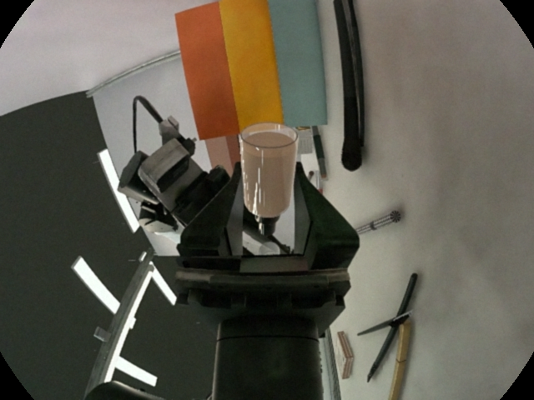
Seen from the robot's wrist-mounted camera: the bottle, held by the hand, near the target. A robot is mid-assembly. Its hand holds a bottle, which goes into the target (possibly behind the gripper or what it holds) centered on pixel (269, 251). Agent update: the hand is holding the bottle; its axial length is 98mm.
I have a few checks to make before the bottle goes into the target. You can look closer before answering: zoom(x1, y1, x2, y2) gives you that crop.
zoom(220, 170, 320, 270)
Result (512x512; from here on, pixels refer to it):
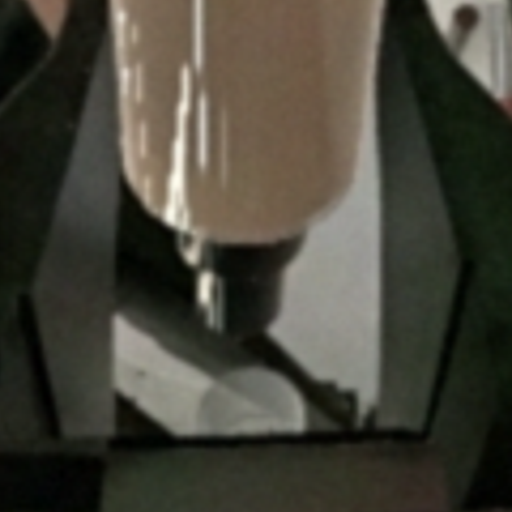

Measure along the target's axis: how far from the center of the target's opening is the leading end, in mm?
Can't tell exactly from this far: roughly 15 to 39 mm. A closer look would settle it.

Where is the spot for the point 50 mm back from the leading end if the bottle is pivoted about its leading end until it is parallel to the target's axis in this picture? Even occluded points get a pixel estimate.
(215, 154)

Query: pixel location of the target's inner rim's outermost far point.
(243, 370)

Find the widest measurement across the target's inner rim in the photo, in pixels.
104 px

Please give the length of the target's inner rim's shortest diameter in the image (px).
95 px

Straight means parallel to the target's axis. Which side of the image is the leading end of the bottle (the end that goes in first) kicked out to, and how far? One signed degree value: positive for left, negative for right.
6°

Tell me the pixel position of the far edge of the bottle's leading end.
(232, 270)

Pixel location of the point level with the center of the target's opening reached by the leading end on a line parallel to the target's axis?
(250, 372)

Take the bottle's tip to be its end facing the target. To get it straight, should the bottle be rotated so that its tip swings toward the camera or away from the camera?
Away from the camera

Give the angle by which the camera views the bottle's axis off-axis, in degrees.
37°

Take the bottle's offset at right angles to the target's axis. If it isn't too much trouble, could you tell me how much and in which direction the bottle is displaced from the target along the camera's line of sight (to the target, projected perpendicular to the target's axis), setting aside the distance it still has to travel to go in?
10.2 mm away from the camera

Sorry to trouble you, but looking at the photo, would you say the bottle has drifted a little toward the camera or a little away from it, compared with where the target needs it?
away

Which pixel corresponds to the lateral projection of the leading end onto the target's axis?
(240, 356)

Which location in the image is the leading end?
(239, 304)

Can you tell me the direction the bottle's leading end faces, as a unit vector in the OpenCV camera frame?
[-0.01, 0.71, 0.70]

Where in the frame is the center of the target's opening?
(251, 418)
